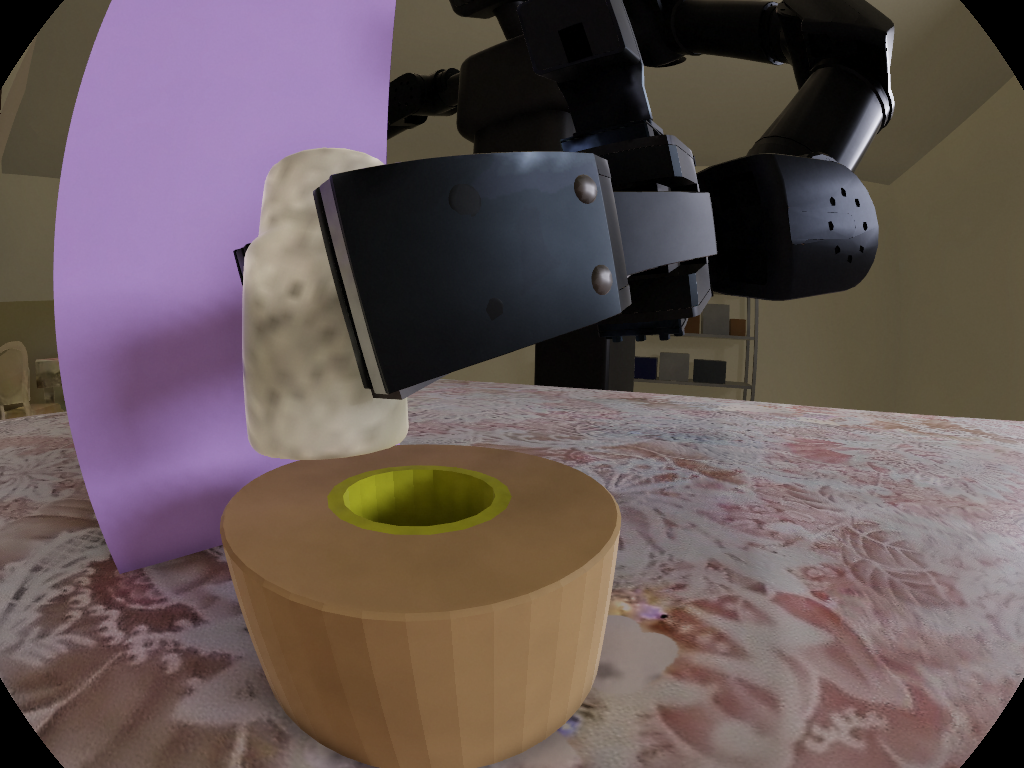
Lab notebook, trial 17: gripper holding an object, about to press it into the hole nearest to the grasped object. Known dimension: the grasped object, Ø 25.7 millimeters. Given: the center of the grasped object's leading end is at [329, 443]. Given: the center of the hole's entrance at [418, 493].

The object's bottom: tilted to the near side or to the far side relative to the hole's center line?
near side
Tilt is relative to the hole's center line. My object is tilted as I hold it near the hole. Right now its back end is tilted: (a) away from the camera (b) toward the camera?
a
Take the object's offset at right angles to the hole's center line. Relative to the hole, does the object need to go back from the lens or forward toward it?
Back from the lens, 10.6 mm.
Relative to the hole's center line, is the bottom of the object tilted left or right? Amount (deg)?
right, 1.8 deg
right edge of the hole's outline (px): [492, 487]
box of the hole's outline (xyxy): [343, 469, 495, 526]
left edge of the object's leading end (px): [253, 447]
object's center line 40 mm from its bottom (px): [328, 196]
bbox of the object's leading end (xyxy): [250, 430, 407, 463]
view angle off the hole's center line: 68.5 deg
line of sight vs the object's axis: 79.4 deg
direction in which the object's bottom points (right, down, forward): [0.03, 1.00, 0.06]
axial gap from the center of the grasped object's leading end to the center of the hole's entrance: 13.2 mm
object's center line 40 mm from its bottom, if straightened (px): [334, 190]
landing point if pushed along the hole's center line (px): [336, 519]
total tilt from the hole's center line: 3.9 deg
